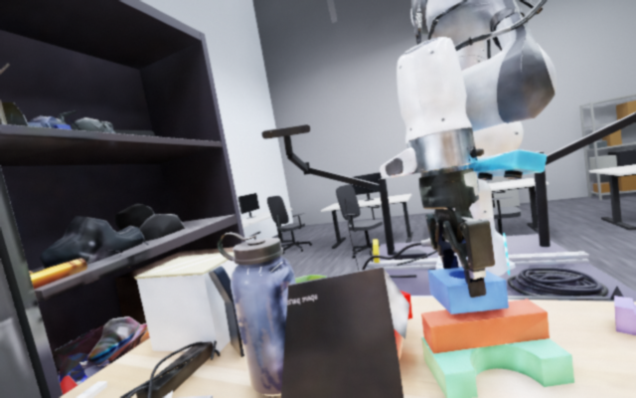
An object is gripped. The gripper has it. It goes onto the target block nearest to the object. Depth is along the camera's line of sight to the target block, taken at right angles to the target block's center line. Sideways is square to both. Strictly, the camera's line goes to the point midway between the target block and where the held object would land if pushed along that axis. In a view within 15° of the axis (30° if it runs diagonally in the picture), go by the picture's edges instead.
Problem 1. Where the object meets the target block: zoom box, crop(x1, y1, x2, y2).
crop(350, 138, 610, 398)
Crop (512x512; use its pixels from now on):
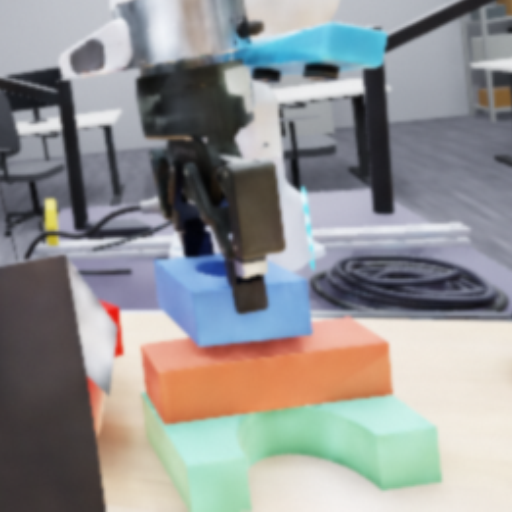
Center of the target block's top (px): (257, 342)
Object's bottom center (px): (228, 319)
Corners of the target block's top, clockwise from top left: (138, 343), (348, 314), (389, 340), (157, 372)
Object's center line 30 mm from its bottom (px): (224, 279)
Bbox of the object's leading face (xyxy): [158, 296, 314, 347]
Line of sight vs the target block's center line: 62°
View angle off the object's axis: 68°
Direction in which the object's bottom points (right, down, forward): [0.12, 0.99, 0.02]
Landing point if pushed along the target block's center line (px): (229, 326)
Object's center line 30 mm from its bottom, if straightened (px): (224, 280)
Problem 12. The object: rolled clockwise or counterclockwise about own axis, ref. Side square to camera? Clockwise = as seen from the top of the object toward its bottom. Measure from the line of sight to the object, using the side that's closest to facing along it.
Counterclockwise
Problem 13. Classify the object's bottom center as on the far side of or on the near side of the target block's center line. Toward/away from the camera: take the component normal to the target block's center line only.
Far side
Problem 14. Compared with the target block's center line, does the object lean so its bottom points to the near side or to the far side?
Near side
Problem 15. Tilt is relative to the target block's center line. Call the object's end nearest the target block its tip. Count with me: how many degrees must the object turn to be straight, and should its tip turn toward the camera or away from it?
5 degrees, away from the camera.
